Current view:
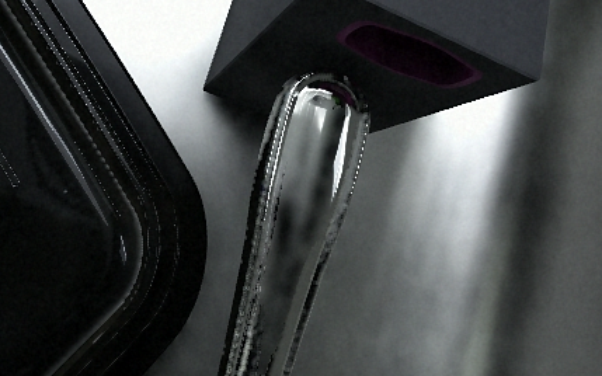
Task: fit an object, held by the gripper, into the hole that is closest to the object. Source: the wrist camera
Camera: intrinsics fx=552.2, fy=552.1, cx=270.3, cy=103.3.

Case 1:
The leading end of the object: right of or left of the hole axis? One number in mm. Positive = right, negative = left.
-13.6
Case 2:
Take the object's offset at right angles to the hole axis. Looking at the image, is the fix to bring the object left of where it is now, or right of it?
The fix is to bring it right.
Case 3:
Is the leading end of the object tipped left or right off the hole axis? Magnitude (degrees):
0.6 degrees right
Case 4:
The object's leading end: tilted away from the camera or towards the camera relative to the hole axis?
Towards
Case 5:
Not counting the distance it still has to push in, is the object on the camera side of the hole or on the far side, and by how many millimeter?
On the far side, 9.6 mm.
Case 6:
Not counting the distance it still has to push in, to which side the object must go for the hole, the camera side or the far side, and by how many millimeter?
To the camera side, 9.6 mm.
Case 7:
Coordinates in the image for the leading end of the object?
(333, 71)
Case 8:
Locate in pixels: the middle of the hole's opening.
(408, 57)
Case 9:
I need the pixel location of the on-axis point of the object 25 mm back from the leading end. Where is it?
(302, 189)
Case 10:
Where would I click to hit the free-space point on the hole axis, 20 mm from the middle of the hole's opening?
(387, 157)
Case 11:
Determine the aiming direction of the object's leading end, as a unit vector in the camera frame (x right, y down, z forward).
[0.27, -0.93, 0.25]
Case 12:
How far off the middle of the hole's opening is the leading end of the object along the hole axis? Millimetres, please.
2.1 mm
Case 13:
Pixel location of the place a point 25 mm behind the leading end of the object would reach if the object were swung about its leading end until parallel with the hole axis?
(303, 188)
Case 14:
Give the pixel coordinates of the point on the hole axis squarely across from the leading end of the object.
(406, 66)
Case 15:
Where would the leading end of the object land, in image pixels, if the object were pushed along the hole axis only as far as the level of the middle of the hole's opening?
(335, 62)
